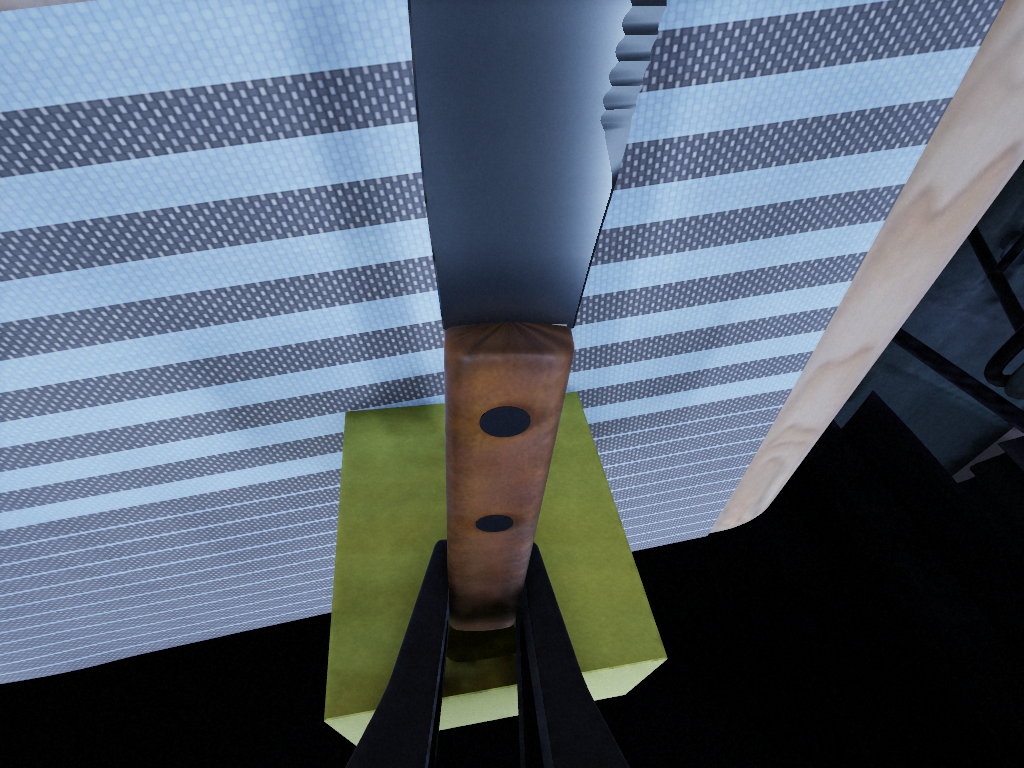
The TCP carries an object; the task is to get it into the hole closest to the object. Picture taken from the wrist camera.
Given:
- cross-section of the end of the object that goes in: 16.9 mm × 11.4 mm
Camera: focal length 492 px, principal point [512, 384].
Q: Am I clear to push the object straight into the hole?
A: Not yet. Turn the object 5.9° counterclockwise, as seen from its tail end. Then push it straight in.
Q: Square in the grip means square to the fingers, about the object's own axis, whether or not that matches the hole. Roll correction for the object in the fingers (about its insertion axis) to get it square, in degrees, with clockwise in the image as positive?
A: 2.5°
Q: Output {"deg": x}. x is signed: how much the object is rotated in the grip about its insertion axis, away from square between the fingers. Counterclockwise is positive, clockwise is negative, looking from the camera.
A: {"deg": 2.5}
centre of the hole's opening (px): [486, 622]
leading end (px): [481, 609]
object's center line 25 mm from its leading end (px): [484, 573]
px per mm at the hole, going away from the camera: 4.1
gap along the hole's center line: 4 mm
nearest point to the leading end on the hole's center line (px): [486, 617]
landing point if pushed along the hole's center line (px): [480, 613]
